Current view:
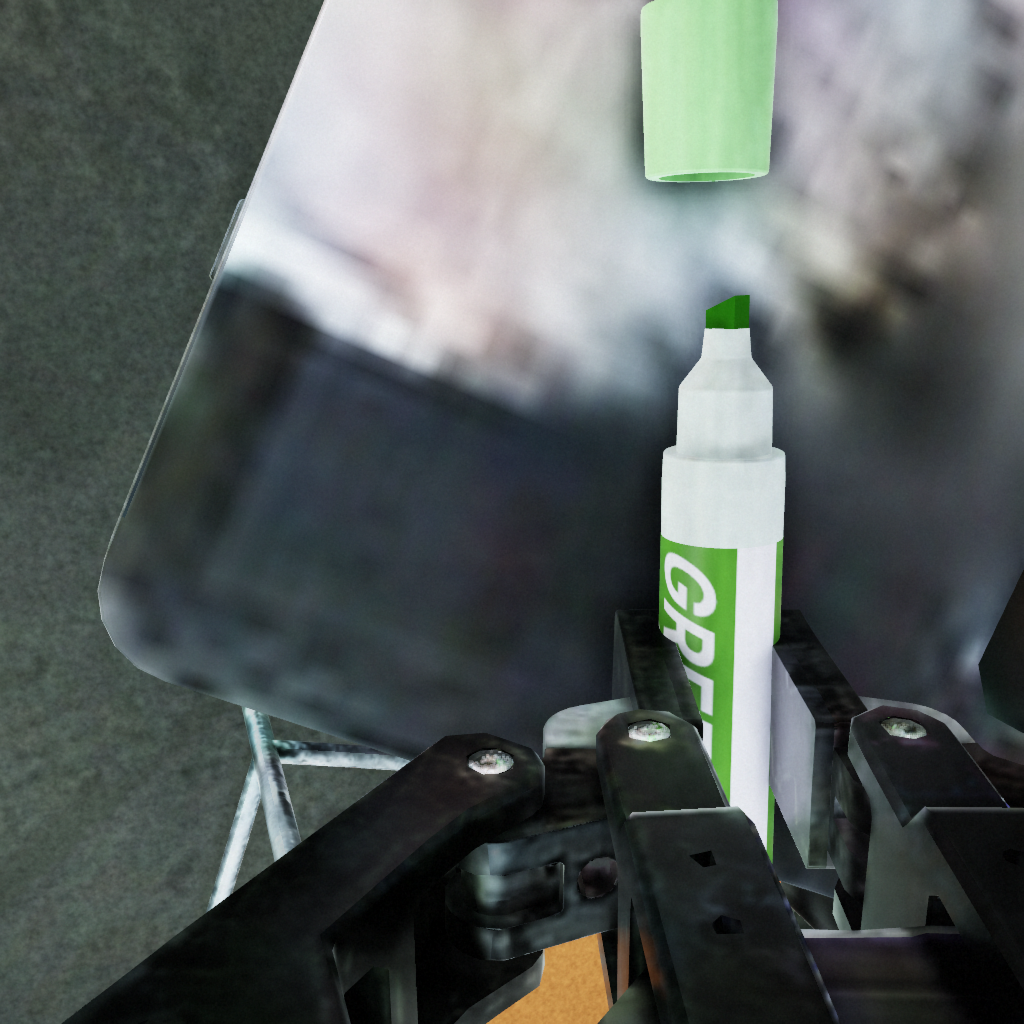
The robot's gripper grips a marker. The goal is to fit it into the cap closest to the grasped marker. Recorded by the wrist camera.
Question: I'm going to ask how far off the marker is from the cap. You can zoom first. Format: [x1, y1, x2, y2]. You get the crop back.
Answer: [470, 130, 930, 590]
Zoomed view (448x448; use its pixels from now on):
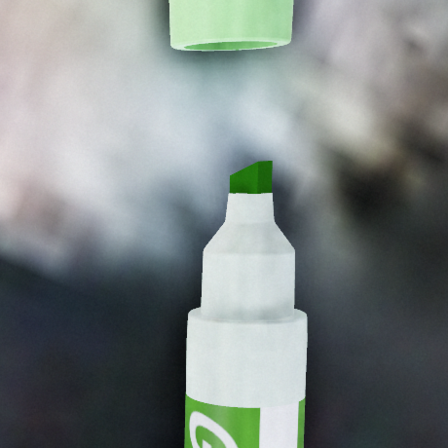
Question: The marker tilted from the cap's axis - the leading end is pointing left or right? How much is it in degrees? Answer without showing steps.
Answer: Right, 1 degree
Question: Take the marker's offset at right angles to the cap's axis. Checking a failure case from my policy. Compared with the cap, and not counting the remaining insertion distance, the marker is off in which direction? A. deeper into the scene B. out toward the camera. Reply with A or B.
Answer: B
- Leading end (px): (254, 160)
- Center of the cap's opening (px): (230, 45)
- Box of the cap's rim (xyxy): [183, 41, 277, 49]
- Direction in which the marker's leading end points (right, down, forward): [-0.02, -0.98, -0.22]
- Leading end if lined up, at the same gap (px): (228, 160)
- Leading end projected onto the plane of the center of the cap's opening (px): (256, 38)
